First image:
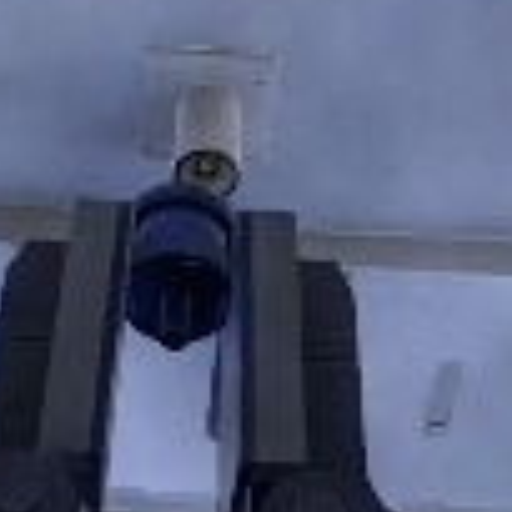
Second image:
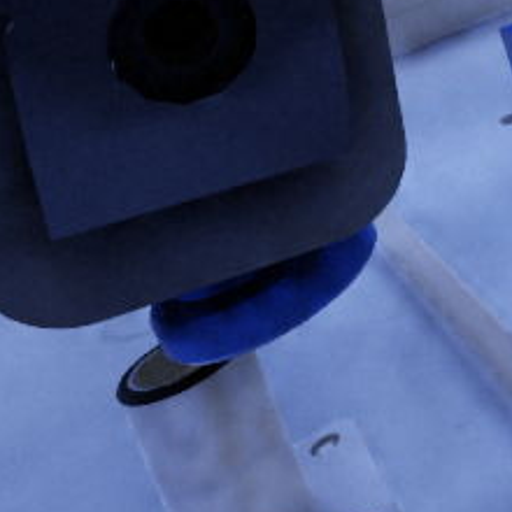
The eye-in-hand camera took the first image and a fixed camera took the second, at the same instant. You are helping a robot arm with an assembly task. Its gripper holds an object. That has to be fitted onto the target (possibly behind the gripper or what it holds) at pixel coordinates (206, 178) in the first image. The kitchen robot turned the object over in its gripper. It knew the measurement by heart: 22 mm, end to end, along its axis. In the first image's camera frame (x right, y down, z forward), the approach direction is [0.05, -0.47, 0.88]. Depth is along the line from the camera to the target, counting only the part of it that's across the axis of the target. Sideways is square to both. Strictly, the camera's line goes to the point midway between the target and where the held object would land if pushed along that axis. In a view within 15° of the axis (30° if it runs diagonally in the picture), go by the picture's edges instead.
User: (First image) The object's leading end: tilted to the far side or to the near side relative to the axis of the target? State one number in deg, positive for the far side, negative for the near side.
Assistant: +5

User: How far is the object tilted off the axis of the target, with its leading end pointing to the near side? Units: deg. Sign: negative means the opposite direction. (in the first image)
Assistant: -5

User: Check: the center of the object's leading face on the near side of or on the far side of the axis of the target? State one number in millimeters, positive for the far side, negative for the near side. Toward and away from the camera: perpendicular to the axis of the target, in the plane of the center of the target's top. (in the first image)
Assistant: +6.7

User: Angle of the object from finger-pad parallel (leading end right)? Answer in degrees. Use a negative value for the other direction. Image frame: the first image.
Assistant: +1

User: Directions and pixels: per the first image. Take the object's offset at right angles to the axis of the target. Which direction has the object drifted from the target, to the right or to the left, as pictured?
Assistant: It has drifted to the left.

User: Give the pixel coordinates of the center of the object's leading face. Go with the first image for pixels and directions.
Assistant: (180, 228)

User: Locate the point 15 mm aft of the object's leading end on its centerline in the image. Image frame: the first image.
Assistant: (176, 300)

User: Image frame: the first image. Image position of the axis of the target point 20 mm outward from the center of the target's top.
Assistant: (201, 283)

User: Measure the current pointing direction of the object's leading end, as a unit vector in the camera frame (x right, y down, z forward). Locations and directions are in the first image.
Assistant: [0.04, -0.40, 0.91]

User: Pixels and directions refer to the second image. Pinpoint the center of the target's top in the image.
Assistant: (181, 355)

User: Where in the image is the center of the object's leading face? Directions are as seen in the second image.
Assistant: (278, 291)

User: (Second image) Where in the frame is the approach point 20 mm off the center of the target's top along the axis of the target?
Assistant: (72, 89)

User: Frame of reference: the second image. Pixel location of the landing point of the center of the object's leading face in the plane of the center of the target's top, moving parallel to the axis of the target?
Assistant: (288, 317)

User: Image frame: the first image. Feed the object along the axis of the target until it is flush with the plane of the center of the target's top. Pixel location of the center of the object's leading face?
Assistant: (181, 218)

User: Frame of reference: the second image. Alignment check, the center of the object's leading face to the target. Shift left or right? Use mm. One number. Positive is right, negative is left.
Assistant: -6.7

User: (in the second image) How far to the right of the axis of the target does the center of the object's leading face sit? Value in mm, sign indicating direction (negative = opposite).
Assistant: +6.7
